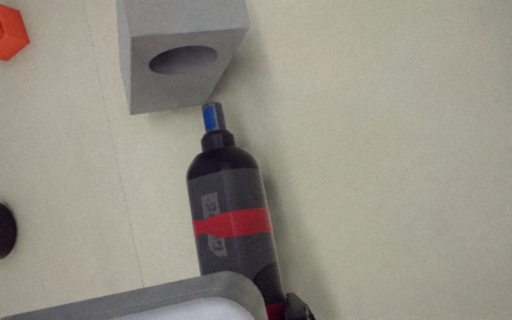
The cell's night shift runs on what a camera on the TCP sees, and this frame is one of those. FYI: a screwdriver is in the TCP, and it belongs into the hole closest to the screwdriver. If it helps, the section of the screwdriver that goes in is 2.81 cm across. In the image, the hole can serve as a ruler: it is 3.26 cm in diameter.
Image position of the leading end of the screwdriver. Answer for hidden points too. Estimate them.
x=211, y=106
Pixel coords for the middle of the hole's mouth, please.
x=184, y=61
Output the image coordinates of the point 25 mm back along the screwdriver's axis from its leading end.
x=220, y=155
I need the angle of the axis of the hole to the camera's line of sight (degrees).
68
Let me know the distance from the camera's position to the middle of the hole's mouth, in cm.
19.2 cm
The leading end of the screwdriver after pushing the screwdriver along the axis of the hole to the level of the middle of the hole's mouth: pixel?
x=202, y=65
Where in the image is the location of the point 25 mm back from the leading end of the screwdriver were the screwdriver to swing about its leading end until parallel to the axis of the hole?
x=223, y=155
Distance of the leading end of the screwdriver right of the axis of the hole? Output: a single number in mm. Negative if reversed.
8.1
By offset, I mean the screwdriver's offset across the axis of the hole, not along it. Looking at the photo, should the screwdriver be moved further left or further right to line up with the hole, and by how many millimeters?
Further left, 8.1 mm
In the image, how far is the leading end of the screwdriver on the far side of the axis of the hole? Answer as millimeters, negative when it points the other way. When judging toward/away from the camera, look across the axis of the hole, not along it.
9.9
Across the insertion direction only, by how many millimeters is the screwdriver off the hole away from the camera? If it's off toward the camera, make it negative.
+9.9 mm
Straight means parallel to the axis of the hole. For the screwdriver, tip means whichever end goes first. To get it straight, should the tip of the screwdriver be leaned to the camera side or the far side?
Lean it 6° to the camera side.
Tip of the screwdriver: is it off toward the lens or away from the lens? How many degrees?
Away from the lens, 6°
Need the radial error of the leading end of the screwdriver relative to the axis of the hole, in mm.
12.8
